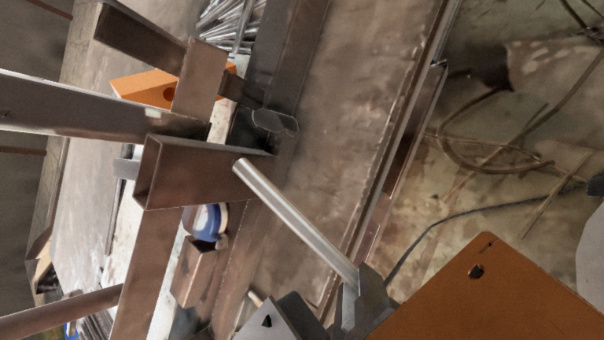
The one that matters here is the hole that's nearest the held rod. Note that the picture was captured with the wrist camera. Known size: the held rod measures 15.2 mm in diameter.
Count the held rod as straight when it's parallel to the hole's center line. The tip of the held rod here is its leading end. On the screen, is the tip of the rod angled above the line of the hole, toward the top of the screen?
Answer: Yes

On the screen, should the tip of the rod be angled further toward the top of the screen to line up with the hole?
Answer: No

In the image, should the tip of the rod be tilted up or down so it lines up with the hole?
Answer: down

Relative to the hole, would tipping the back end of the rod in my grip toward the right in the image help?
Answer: No

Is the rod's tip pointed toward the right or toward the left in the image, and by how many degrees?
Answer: Toward the left, 4°

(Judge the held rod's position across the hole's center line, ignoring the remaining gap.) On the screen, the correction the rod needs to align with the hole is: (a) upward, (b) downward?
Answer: (a) upward

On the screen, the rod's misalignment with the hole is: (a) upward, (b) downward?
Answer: (b) downward

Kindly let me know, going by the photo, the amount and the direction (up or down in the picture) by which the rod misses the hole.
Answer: Down, 6.4 mm
